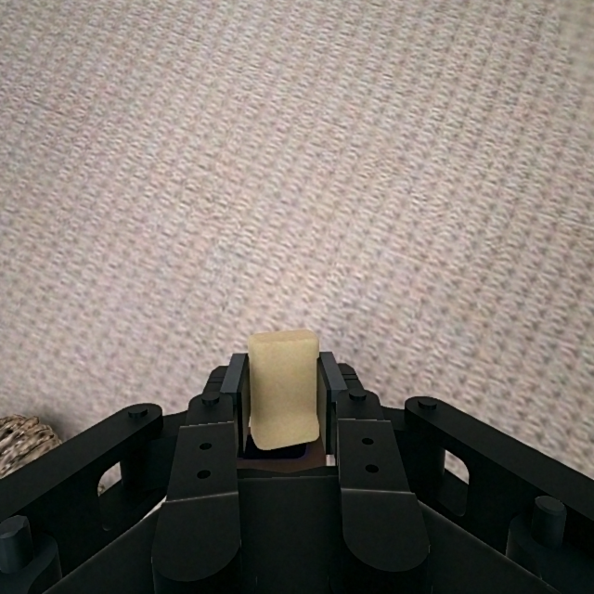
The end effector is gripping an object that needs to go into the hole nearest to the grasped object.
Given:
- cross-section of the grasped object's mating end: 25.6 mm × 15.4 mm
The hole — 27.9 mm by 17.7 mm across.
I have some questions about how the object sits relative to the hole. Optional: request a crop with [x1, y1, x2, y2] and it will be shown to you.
[170, 300, 380, 510]
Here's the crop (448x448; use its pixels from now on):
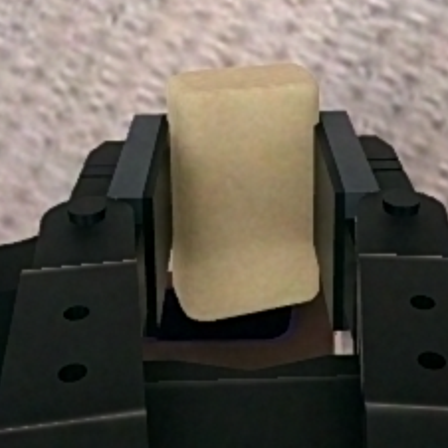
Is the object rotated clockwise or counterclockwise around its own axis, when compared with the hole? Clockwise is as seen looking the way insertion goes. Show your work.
Across its leading end, its midline runs from x=178, y=305 to x=310, y=281
Matched to the hole, that would run from x=178, y=289 to x=314, y=296
So it's rolled about 23° counterclockwise
Final answer: Counterclockwise
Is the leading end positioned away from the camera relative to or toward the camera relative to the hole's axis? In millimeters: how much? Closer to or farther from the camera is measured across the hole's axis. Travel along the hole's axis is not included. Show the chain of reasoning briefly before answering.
Leading end at x=245, y=292, hole at x=218, y=312
Gap along the axis ≈ 6.2 mm
Pushed straight in, it lands at x=247, y=323
Its miss has a component of 14.0 px toward the camera
Scale that way ≈ 3.0 px/mm
Offset = 14.0 / 3.0 = 4.7 mm
Final answer: Toward, 4.7 mm
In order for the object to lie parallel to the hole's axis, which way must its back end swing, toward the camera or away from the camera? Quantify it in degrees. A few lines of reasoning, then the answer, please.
Leading end at x=245, y=292
30 mm back along its center line: x=244, y=140
If it were straight, that would be at x=234, y=139
The difference has a component of 1.5 px toward the camera
At about 2.04 px/mm, that's 1.5 / 2.04 = 0.7 mm
Its back end leans asin(0.7 / 30) = 1° that way, so its leading end points away from the camera
Final answer: Away, 1°
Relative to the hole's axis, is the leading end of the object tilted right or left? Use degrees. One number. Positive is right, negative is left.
-3
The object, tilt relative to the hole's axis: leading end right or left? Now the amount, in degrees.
Left, 3°
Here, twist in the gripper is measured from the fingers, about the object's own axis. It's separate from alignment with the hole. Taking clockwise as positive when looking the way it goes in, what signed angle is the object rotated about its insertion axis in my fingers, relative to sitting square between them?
-15°
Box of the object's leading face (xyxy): [174, 264, 318, 324]
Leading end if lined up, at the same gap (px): x=216, y=282
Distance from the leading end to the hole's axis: 7.1 mm
